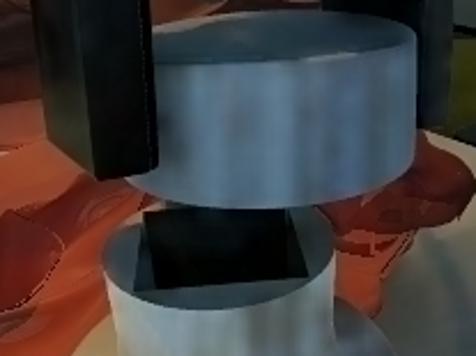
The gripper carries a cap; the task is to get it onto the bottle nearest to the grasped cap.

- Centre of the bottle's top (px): (217, 240)
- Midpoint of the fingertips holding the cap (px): (256, 138)
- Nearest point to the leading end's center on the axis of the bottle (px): (210, 168)
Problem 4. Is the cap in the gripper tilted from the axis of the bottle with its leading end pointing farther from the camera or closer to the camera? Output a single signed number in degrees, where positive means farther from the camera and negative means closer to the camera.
-1
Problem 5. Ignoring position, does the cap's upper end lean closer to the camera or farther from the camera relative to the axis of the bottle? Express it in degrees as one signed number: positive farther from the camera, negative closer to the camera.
1
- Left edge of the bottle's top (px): (102, 248)
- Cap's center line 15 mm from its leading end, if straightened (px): (258, 34)
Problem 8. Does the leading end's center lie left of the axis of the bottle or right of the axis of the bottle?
Right
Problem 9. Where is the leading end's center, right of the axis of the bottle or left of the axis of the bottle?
Right
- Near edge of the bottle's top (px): (216, 311)
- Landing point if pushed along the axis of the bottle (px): (269, 212)
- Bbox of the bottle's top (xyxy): [101, 189, 335, 310]
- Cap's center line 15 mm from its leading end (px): (257, 34)
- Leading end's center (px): (266, 144)
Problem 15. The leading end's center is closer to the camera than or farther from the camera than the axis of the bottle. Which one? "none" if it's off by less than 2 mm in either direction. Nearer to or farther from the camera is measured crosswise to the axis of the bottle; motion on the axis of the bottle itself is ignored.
Farther
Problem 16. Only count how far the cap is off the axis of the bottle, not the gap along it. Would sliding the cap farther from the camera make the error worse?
Yes
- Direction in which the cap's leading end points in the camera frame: [0.14, 0.82, 0.56]
